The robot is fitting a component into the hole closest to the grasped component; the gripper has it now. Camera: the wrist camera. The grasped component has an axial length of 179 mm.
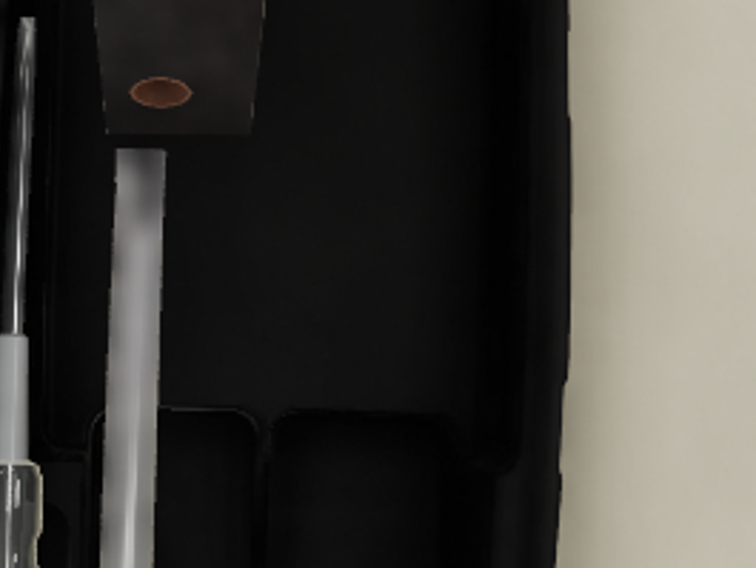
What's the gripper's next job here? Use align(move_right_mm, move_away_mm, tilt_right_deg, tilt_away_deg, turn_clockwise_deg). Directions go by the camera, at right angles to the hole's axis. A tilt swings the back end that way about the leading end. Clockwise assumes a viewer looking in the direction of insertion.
align(1.9, -0.1, 1, 3, 0)
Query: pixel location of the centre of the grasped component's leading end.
[141, 151]
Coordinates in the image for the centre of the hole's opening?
[160, 92]
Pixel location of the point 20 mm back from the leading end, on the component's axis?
[134, 323]
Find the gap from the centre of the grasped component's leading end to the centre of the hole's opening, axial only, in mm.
7.2
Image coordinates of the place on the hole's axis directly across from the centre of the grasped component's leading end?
[159, 151]
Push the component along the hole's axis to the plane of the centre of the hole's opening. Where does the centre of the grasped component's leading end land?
[142, 92]
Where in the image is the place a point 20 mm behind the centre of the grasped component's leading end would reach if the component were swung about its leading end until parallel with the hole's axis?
[137, 328]
